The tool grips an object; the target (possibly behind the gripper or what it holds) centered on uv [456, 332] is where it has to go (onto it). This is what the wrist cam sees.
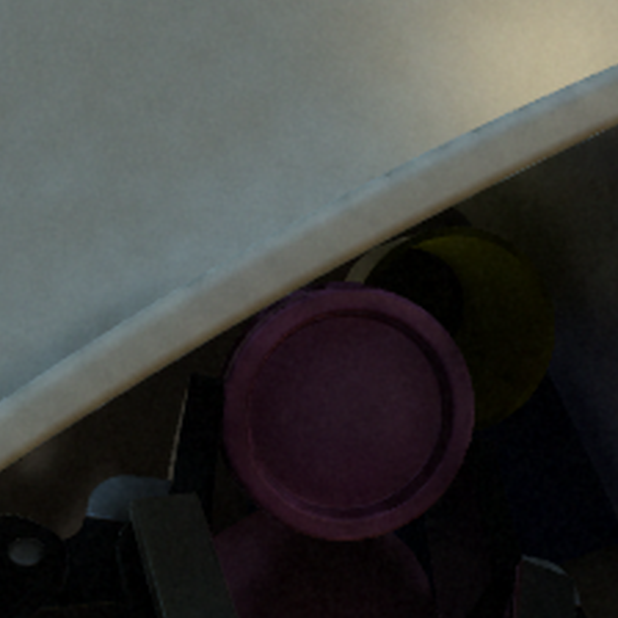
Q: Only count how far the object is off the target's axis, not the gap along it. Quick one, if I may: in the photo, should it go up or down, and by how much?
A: Up, 12.5 mm

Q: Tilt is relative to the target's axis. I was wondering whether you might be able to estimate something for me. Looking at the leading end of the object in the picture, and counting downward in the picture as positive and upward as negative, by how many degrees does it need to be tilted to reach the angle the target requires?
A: -5°

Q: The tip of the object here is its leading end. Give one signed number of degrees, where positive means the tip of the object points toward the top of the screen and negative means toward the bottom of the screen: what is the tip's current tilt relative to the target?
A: -5

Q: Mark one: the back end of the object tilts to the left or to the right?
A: right

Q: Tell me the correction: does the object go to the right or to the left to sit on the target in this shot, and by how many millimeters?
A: To the right, 26.1 millimeters
